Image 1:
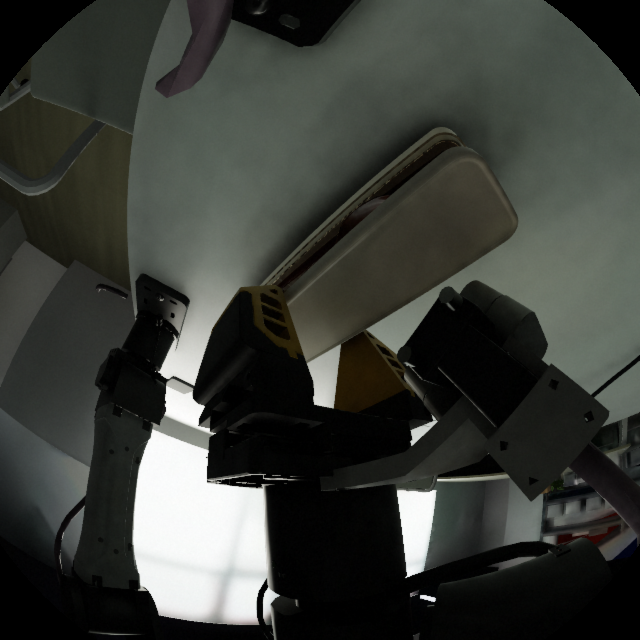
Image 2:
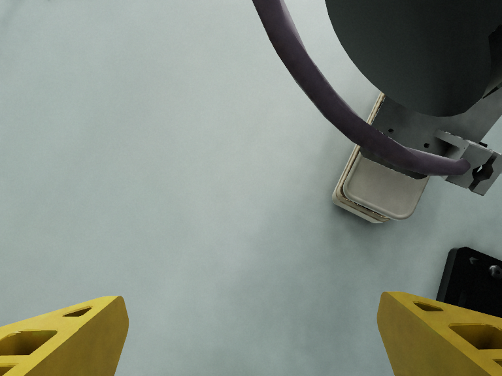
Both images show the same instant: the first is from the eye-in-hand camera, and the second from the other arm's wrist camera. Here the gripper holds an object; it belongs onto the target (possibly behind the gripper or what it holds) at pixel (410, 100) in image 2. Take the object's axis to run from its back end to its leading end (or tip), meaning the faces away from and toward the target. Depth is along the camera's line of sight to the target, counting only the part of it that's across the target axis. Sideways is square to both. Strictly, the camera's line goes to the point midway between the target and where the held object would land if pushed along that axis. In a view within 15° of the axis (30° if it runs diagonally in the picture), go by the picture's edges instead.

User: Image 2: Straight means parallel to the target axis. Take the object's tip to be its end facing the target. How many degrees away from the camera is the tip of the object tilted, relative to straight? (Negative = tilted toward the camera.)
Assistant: 9.8°
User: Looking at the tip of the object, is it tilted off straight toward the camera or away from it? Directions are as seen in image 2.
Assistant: Away
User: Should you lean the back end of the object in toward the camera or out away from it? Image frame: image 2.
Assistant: away
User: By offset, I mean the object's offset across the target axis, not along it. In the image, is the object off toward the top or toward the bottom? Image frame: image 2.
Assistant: Bottom
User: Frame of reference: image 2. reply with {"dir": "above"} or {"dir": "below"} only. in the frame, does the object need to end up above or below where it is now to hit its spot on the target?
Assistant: {"dir": "above"}
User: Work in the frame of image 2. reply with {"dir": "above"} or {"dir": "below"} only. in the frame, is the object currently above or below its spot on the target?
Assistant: {"dir": "below"}
